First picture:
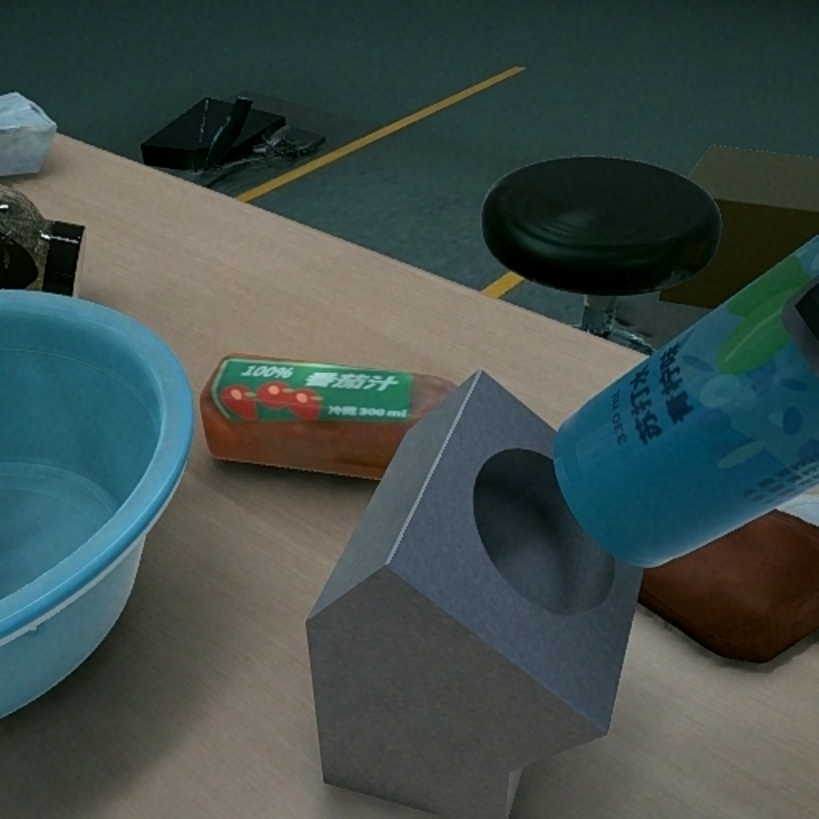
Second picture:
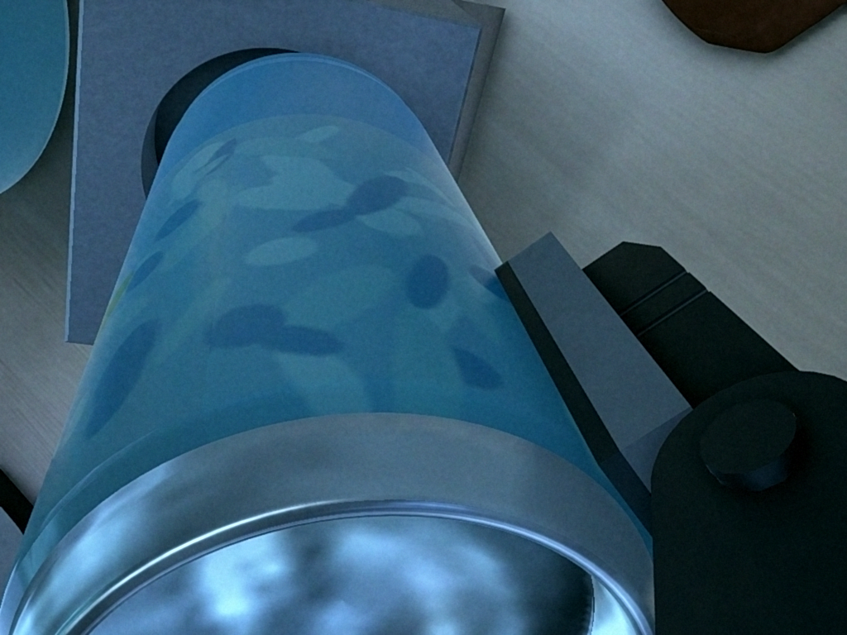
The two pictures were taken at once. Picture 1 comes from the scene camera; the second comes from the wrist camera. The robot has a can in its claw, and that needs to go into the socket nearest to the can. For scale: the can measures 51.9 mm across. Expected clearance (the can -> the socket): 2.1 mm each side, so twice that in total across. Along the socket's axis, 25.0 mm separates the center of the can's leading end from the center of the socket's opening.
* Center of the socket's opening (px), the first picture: (546, 529)
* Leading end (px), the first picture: (618, 487)
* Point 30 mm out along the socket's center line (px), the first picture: (613, 486)
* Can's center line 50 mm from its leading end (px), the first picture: (751, 405)
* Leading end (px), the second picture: (302, 187)
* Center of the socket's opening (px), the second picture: (272, 177)
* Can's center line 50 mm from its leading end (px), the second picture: (314, 303)
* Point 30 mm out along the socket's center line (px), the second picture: (271, 228)
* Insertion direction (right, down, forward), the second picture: [-0.15, -0.47, 0.87]
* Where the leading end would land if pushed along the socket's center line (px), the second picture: (300, 149)
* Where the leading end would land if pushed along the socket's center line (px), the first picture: (563, 521)

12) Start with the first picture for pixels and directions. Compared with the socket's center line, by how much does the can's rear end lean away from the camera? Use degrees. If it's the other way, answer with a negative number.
0

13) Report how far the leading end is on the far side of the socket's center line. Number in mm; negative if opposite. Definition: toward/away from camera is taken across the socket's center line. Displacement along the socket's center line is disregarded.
8.9

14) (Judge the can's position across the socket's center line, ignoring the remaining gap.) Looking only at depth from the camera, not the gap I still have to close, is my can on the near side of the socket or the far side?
It's on the far side.
